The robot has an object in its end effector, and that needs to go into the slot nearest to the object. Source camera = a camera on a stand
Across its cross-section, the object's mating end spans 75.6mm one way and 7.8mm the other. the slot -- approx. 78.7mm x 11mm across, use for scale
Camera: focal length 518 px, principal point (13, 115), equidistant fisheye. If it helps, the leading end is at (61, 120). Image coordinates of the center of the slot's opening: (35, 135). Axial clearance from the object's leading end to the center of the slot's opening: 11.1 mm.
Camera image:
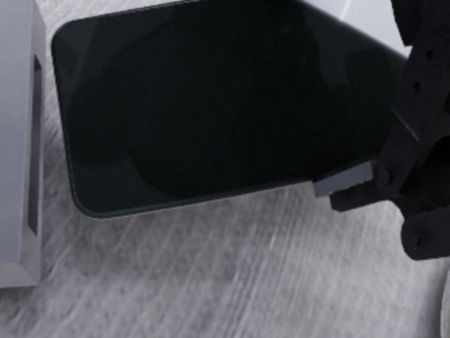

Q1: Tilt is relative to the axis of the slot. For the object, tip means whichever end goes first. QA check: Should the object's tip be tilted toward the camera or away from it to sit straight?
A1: The tip should be tilted 6° away from the camera.
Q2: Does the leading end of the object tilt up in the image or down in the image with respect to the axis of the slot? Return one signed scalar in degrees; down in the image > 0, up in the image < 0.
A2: 0
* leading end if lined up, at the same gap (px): (64, 130)
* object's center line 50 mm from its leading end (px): (196, 96)
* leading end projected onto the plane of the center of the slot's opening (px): (32, 125)
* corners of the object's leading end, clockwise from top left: (48, 35), (51, 43), (74, 209), (72, 207)
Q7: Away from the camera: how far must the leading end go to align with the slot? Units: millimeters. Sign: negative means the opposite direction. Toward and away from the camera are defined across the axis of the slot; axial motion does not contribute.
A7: 2.9
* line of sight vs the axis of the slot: 75°
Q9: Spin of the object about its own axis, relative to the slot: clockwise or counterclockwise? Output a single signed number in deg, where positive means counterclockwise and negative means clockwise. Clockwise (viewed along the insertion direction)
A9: 22
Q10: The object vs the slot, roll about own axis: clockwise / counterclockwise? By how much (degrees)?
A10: counterclockwise, 22°
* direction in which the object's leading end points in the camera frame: [-0.97, 0.17, 0.18]
